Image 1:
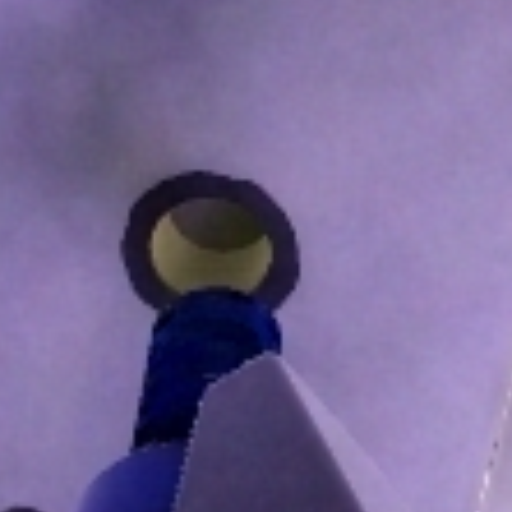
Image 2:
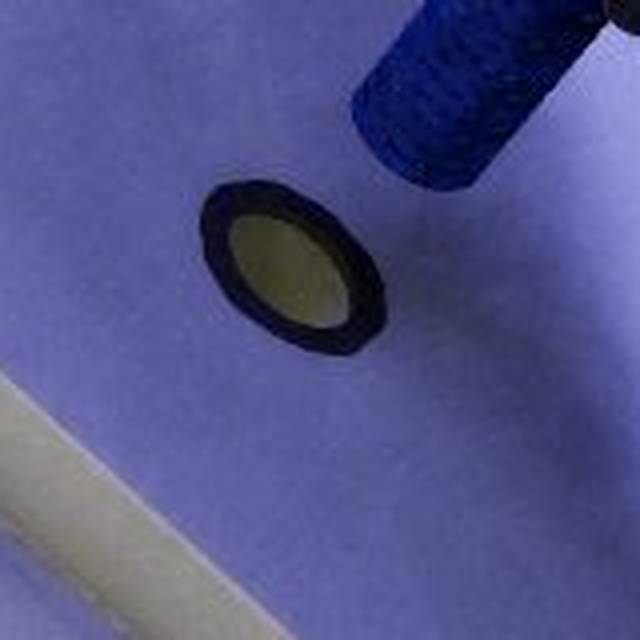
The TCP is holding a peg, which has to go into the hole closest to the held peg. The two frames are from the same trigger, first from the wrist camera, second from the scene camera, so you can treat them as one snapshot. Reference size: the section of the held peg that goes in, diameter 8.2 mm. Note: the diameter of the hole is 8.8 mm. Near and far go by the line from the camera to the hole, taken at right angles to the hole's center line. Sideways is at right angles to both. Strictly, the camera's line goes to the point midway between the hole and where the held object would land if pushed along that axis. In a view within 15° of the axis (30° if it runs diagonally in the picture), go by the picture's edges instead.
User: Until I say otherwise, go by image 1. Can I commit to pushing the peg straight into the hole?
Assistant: Not yet. Tilt the peg's rear end 2.5° to the left, pivoting on its leading end. Move the peg 2 mm to the left and 1 mm away from the viewer. Then guide it straight in.
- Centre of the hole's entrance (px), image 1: (210, 254)
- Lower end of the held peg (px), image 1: (216, 340)
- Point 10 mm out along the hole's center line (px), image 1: (195, 318)
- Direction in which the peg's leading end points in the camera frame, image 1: [0.06, -0.54, 0.84]
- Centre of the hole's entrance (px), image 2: (293, 266)
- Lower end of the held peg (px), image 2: (415, 135)
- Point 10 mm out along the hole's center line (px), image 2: (387, 157)
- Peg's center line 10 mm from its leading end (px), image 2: (513, 15)
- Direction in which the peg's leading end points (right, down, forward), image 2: [-0.54, 0.48, 0.70]
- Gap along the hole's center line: 13 mm
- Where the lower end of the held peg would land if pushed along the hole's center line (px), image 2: (288, 283)
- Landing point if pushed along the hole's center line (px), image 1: (233, 251)
